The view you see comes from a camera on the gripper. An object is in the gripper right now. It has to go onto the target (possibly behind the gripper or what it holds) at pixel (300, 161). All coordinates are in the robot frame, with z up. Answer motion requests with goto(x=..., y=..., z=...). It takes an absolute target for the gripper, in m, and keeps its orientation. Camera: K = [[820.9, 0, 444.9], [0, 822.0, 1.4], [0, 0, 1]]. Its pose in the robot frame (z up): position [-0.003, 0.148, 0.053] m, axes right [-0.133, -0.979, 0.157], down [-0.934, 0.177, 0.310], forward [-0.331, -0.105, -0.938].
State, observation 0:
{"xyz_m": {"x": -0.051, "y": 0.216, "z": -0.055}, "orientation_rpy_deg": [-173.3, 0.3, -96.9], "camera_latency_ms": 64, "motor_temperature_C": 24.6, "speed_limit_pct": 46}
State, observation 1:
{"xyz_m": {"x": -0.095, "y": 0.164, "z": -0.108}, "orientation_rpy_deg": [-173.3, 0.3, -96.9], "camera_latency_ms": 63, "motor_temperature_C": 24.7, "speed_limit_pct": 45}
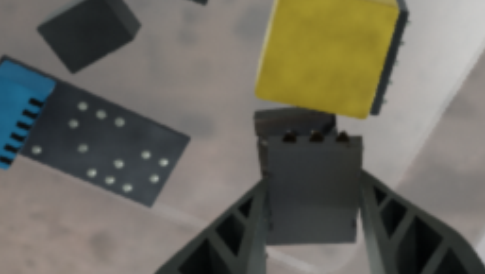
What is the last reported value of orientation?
[-173.3, 0.3, -96.9]

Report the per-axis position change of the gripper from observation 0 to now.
{"x": -0.044, "y": -0.052, "z": -0.053}

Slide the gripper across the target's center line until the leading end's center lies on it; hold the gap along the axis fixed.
goto(x=-0.101, y=0.168, z=-0.108)
